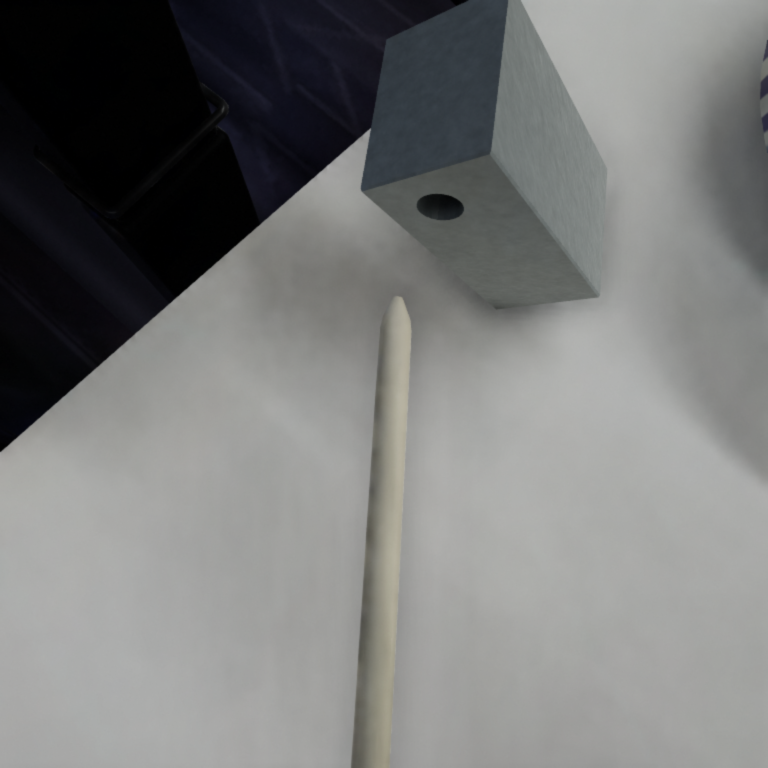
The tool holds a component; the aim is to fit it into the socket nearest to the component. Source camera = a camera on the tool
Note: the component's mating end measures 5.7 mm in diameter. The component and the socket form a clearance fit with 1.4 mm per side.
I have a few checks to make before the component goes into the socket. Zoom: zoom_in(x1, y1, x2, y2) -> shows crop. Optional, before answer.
zoom_in(250, 130, 600, 480)
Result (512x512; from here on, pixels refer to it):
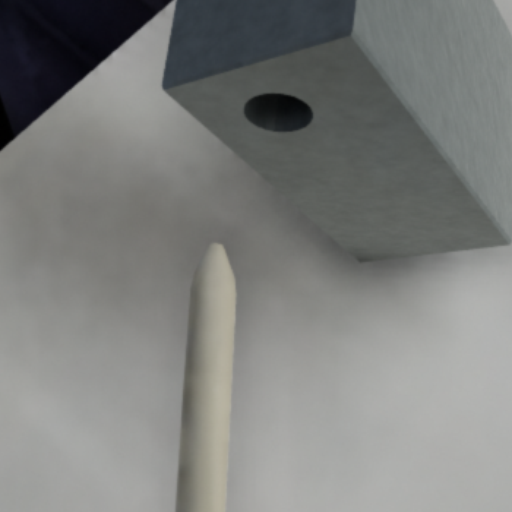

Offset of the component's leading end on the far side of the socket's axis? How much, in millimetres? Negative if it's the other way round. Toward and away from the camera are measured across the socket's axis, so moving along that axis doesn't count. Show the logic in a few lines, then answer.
Leading end at [215, 246], socket at [278, 113]
Gap along the axis ≈ 16.4 mm
Pushed straight in, it lands at [233, 127]
Its miss has a component of 19.4 px further from the camera
Scale that way ≈ 4.31 px/mm
Offset = 19.4 / 4.31 = 4.5 mm
Answer: 4.5

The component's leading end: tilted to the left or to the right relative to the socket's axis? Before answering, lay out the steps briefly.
Leading end at [215, 246]
20 mm back along its center line: [206, 406]
If it were straight, that would be at [191, 405]
The difference has a component of 14.3 px to the right
At about 8.59 px/mm, that's 14.3 / 8.59 = 1.7 mm
Its back end leans asin(1.7 / 20) = 5° that way, so its leading end points to the left
Answer: left
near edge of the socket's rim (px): [281, 93]
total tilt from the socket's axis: 5°
